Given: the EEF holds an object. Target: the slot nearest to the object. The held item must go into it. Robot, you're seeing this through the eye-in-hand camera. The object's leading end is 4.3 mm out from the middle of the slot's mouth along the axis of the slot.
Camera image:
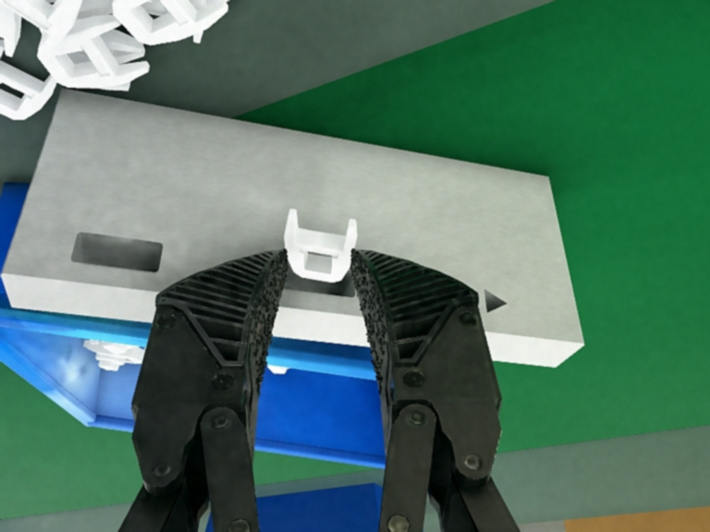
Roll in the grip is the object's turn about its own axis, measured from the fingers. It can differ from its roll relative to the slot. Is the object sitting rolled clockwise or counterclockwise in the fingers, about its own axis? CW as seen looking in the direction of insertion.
Clockwise
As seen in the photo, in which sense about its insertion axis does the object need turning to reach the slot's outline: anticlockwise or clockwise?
anticlockwise
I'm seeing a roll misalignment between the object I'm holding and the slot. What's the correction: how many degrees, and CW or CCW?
9° CCW
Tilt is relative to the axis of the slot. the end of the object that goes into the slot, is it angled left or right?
right
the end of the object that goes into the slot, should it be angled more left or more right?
left
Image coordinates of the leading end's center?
(318, 272)
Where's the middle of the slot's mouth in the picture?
(317, 278)
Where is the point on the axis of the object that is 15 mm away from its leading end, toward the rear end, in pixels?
(320, 248)
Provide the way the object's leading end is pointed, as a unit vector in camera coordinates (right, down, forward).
[-0.07, 0.54, 0.84]
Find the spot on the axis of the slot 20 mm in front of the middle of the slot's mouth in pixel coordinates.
(330, 247)
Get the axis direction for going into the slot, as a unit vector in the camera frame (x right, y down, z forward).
[-0.26, 0.52, 0.81]
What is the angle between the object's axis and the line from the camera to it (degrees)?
32 deg
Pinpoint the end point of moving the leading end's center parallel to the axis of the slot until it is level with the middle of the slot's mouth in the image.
(316, 278)
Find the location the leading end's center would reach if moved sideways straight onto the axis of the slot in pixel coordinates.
(320, 272)
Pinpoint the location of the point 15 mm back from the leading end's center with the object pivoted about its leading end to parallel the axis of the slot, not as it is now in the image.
(328, 249)
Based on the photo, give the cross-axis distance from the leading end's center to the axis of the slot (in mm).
1 mm
